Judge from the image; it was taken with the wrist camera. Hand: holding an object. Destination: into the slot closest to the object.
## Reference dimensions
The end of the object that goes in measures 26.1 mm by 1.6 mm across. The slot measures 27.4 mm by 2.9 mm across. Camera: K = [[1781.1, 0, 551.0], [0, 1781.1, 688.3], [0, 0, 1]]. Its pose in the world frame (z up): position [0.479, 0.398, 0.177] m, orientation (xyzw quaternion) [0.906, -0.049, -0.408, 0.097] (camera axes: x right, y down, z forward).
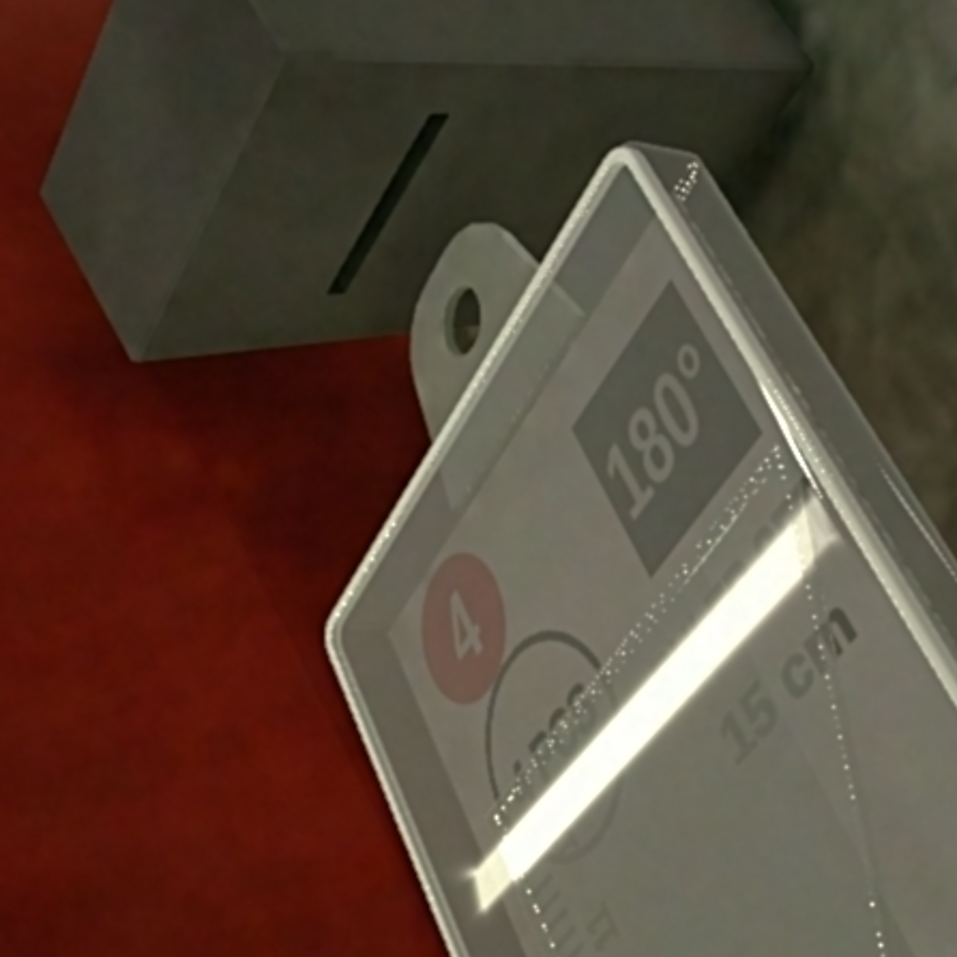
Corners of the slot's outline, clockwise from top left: [429, 113], [450, 113], [344, 293], [324, 295]
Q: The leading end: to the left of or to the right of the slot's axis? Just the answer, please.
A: Right
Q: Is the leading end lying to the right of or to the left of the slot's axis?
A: Right
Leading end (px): [440, 267]
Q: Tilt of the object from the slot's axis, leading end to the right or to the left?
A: Right
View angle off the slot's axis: 58 deg
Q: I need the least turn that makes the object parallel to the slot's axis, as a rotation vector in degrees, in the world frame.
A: [10, 6, -5]
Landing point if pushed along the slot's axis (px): [397, 197]
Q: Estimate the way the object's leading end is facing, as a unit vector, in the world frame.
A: [-0.59, 0.78, -0.21]
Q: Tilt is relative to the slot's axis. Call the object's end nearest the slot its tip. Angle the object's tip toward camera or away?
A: toward
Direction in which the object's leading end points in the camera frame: [-0.37, -0.80, 0.47]
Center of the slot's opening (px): [384, 208]
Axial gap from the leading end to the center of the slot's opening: 10 mm
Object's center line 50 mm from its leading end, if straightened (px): [681, 655]
